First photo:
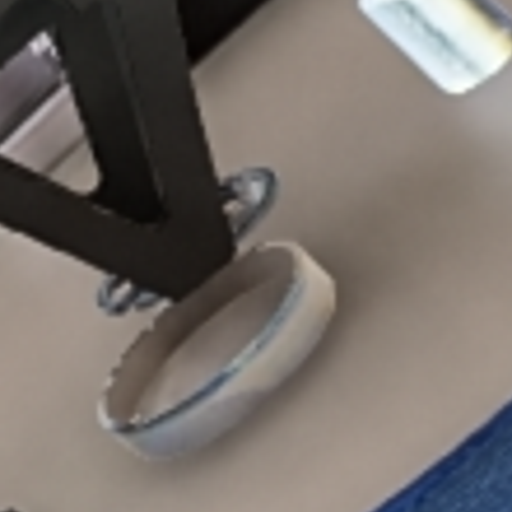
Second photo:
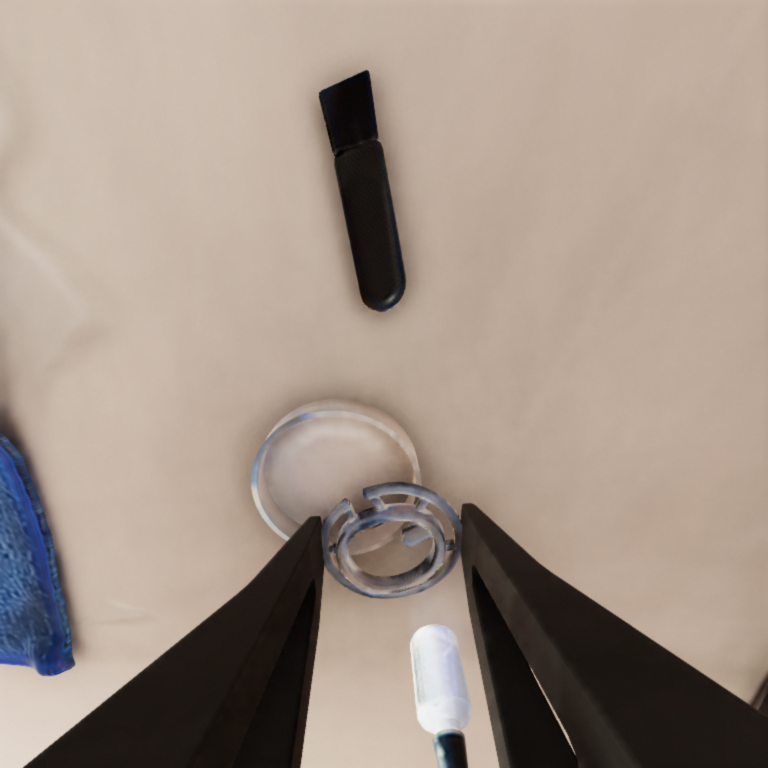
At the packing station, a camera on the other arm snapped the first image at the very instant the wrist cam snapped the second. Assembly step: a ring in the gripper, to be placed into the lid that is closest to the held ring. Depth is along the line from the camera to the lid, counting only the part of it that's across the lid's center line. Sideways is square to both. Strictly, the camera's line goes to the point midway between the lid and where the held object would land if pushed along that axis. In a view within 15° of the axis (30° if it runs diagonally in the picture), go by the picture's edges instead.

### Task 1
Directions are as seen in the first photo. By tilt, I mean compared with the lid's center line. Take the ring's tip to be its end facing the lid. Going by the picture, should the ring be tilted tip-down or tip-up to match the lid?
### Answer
tip-up

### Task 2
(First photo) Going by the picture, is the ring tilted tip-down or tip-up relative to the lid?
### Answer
tip-down

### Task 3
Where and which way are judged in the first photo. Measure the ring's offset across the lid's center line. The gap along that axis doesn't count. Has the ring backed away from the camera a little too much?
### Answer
Yes

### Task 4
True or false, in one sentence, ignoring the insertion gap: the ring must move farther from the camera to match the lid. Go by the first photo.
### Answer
False, it must not move farther from the camera.

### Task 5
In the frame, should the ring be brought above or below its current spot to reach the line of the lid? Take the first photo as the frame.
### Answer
Below

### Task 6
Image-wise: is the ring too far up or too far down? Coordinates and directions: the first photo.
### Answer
Too far up

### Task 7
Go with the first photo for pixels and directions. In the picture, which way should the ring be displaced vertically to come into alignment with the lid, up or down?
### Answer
Down
